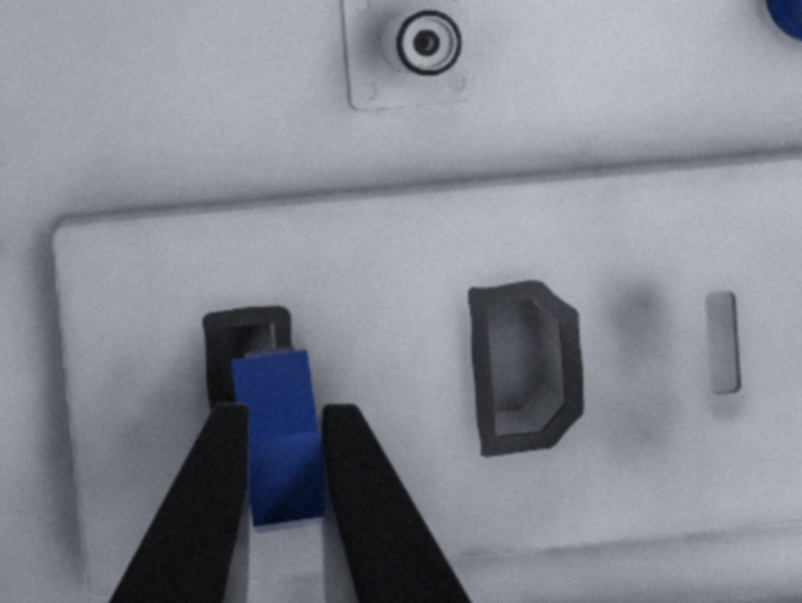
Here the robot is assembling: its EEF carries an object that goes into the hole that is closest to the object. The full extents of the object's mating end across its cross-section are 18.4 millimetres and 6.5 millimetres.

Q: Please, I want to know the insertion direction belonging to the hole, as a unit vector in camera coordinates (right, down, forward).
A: [-0.06, -0.06, 1.00]
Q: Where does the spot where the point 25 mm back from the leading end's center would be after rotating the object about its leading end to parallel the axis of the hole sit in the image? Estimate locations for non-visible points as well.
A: [296, 478]
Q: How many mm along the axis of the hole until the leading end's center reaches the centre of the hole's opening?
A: Can't tell exactly from nearly end-on: roughly 0 to 19 mm. A side view would help.
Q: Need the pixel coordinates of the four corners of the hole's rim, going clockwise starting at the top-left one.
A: [218, 327], [274, 322], [286, 464], [231, 470]
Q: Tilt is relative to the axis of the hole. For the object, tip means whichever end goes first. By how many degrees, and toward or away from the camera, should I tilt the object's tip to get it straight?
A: 2 degrees, toward the camera.
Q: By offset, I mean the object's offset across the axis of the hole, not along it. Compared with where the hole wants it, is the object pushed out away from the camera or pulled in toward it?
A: Pushed out
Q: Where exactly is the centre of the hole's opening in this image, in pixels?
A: [253, 396]
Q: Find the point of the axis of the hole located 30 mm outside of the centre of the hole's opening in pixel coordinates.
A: [267, 464]
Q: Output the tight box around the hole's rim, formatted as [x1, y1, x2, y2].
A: [218, 322, 286, 470]
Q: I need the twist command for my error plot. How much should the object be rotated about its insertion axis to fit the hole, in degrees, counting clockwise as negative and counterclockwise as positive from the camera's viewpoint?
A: -4°
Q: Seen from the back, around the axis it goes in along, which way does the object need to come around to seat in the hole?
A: Clockwise
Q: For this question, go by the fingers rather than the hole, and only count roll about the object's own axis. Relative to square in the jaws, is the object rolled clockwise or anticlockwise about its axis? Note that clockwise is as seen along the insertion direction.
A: Anticlockwise
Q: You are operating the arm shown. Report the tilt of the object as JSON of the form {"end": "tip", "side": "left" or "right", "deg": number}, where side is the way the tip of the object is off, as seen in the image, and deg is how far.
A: {"end": "tip", "side": "right", "deg": 3}
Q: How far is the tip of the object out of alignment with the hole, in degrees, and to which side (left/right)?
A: 3 degrees, right
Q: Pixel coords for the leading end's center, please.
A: [280, 418]
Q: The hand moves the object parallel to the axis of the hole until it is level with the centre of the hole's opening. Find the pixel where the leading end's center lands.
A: [277, 408]
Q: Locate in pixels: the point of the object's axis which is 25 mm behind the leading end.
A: [285, 474]
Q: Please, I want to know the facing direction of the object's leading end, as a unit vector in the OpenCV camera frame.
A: [0.00, -0.04, 1.00]
